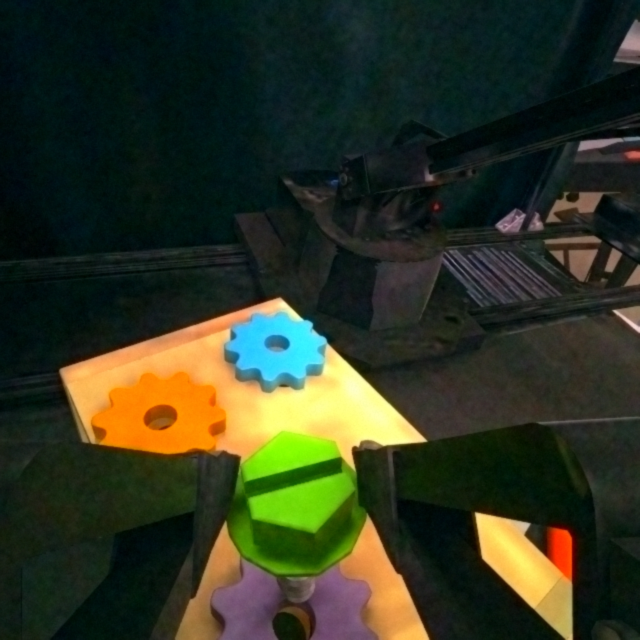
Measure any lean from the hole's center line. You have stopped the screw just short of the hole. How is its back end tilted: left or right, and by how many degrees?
Left, 5.1°

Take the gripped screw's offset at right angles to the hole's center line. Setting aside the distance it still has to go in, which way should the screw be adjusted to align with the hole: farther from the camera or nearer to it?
Nearer

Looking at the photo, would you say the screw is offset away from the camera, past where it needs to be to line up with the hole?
Yes

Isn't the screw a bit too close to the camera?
No
